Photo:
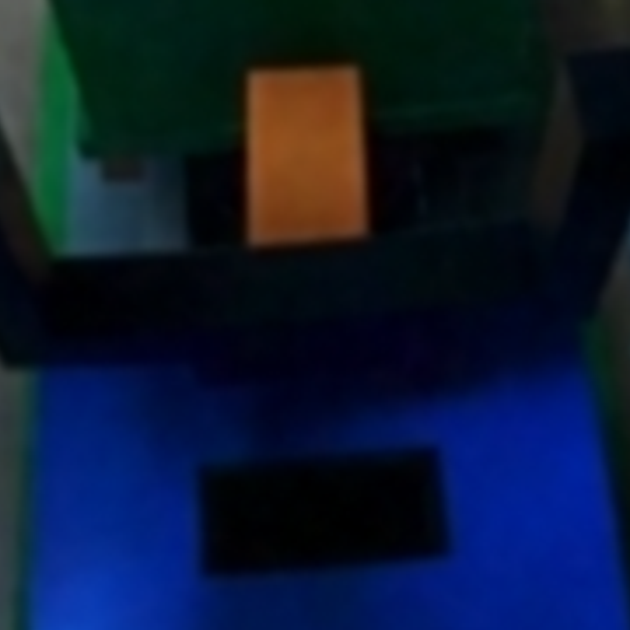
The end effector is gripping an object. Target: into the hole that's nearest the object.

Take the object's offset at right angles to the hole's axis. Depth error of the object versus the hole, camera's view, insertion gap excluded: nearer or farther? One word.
farther
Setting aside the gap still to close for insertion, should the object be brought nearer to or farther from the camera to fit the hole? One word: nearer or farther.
nearer
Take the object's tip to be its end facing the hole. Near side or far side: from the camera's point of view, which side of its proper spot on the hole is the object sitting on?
Far side
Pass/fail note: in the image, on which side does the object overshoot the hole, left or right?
Left
